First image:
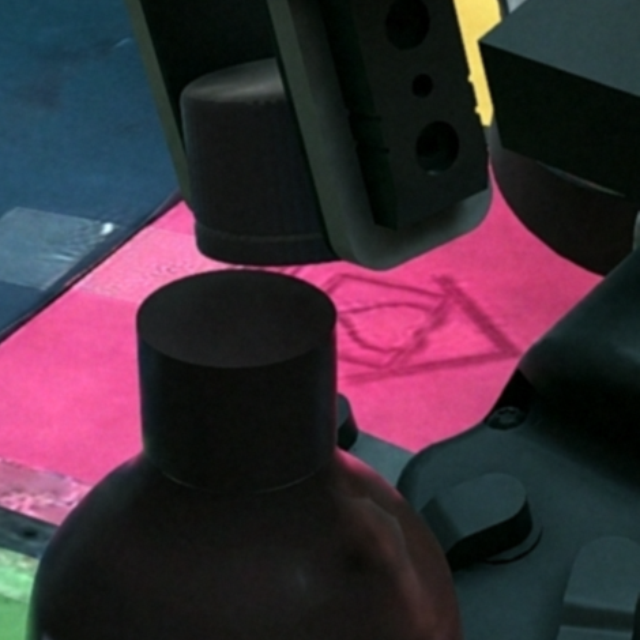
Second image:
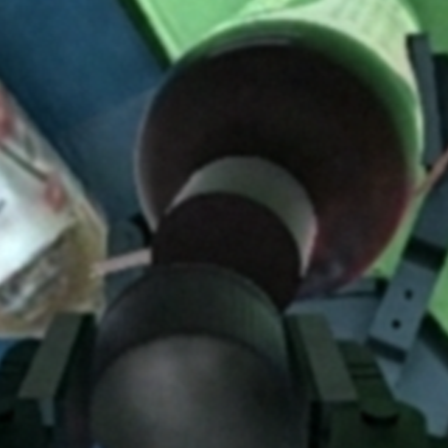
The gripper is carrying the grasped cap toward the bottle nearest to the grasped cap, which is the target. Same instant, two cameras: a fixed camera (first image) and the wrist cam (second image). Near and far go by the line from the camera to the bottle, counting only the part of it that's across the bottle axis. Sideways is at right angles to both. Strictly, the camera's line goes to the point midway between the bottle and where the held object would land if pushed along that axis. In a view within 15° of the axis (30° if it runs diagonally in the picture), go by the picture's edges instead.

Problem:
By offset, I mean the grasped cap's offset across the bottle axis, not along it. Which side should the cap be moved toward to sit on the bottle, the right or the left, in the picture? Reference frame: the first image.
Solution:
left
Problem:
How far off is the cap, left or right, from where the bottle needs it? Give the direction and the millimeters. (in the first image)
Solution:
11.3 mm right
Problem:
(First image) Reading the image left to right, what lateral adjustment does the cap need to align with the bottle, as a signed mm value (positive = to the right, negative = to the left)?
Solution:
-11.3 mm
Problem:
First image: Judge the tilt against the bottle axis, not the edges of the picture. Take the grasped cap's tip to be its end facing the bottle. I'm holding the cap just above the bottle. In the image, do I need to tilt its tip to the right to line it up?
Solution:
No
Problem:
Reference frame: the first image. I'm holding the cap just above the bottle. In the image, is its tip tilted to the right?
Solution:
Yes
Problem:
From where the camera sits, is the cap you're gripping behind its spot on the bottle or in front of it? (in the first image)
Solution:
Behind
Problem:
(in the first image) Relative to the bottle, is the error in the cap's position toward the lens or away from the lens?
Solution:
Away from the lens
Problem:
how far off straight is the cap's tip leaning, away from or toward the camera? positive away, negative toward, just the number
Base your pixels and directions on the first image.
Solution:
-13°
